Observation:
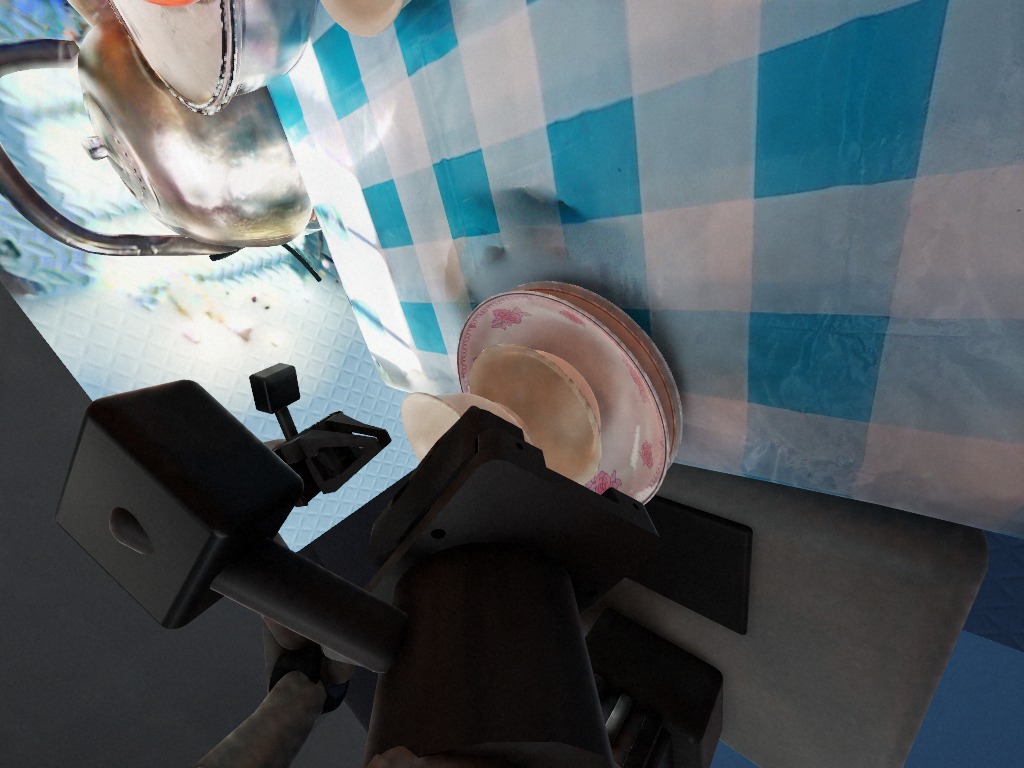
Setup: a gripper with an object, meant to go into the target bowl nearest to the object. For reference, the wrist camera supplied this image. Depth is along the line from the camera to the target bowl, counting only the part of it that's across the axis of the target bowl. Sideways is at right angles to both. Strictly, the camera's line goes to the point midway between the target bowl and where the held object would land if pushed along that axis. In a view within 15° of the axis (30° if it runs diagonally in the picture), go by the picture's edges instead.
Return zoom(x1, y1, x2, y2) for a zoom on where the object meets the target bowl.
zoom(420, 290, 690, 560)
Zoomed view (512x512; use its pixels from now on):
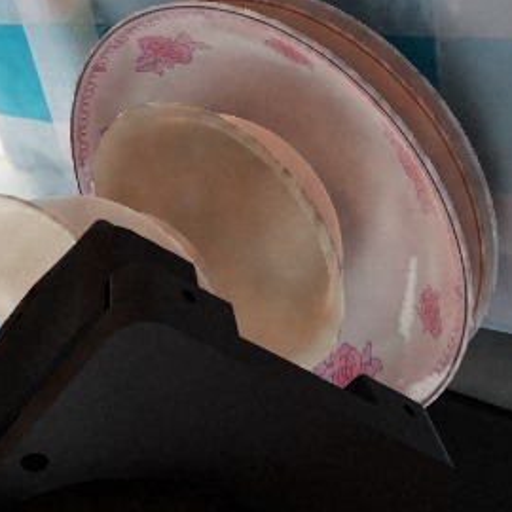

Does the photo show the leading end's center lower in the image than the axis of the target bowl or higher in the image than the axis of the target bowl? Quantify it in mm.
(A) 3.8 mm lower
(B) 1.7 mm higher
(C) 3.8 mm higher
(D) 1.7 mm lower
B

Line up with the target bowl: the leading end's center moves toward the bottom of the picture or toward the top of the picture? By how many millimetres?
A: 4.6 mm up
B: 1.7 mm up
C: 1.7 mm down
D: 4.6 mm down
C

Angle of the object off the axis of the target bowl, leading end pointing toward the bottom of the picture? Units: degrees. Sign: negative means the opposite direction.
-1.0

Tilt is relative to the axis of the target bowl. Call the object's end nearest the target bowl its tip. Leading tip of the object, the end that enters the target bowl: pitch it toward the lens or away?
Away
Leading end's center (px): (168, 270)
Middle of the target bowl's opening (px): (205, 246)
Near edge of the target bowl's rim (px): (284, 181)
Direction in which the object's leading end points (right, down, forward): [0.67, -0.51, 0.54]
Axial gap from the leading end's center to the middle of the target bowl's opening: 19.2 mm
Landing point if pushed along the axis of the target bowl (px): (202, 242)
